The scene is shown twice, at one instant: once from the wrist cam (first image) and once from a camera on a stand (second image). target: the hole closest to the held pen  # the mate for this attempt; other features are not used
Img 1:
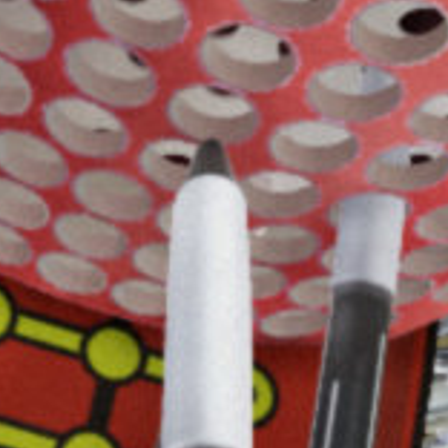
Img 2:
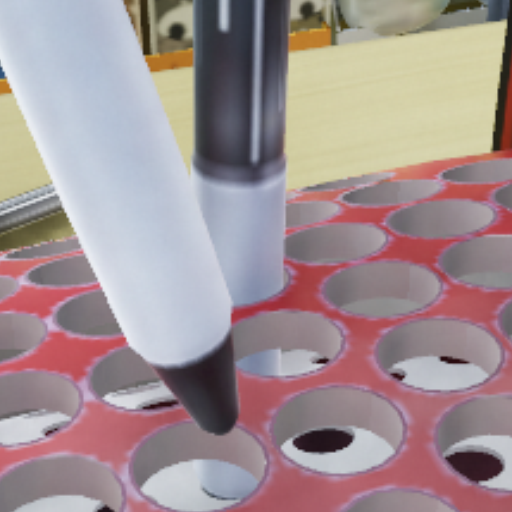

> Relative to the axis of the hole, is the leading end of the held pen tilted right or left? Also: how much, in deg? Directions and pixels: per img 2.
15.6 degrees right
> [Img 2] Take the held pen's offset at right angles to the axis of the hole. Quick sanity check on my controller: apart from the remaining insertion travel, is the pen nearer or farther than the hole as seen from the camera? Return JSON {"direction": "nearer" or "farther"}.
{"direction": "farther"}
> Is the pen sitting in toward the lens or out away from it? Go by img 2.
out
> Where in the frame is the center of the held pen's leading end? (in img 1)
[210, 144]
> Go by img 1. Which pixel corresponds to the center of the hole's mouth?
[212, 115]
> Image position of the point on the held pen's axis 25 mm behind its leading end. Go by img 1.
[209, 265]
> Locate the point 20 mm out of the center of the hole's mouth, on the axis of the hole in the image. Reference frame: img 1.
[189, 227]
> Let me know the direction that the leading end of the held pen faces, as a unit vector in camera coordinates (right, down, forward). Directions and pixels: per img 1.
[0.04, -0.74, 0.67]
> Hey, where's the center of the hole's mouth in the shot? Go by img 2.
[200, 466]
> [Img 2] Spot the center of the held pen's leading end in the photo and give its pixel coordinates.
[222, 427]
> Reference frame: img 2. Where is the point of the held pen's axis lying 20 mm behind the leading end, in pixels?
[155, 262]
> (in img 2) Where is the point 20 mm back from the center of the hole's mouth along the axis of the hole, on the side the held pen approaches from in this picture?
[191, 294]
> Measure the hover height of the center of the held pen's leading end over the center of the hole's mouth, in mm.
3.1
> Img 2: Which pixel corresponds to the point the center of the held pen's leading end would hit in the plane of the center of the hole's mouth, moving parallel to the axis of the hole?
[223, 451]
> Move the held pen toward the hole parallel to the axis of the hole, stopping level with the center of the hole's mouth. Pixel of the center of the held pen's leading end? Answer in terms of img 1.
[213, 127]
